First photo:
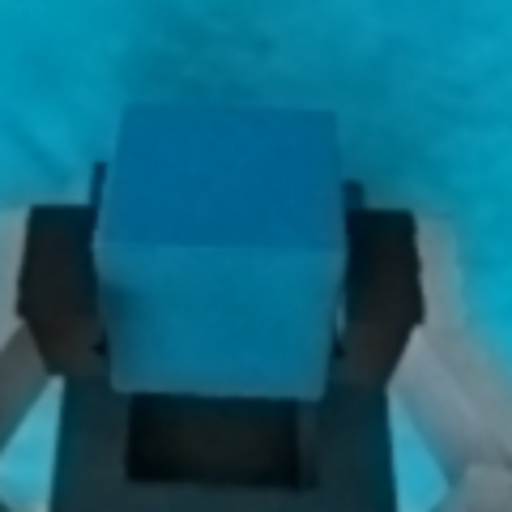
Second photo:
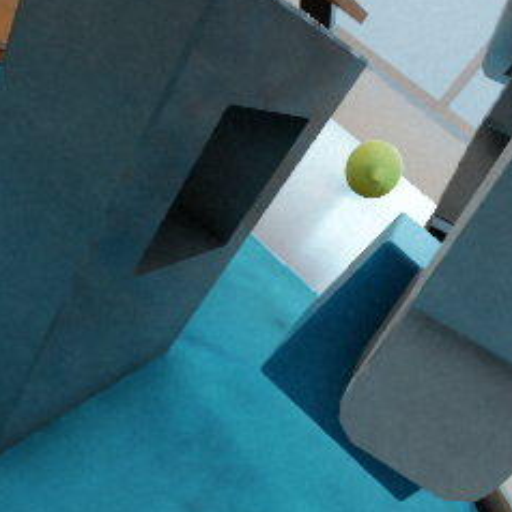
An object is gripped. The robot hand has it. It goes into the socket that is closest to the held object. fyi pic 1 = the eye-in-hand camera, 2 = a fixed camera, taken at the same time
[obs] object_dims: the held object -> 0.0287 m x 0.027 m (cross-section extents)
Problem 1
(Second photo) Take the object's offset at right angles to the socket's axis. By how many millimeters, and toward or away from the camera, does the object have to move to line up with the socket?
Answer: 2.3 mm toward the camera.
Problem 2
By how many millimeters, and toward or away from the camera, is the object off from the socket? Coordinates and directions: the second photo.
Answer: 2.3 mm away from the camera.
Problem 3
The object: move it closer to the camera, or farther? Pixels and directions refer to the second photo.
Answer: Closer
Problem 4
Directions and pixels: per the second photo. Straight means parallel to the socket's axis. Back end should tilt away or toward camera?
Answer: toward
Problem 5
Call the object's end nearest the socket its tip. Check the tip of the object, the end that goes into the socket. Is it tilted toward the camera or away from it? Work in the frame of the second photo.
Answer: Toward the camera
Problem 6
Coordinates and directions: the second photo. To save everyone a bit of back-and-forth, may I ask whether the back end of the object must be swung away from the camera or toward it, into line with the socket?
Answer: Toward
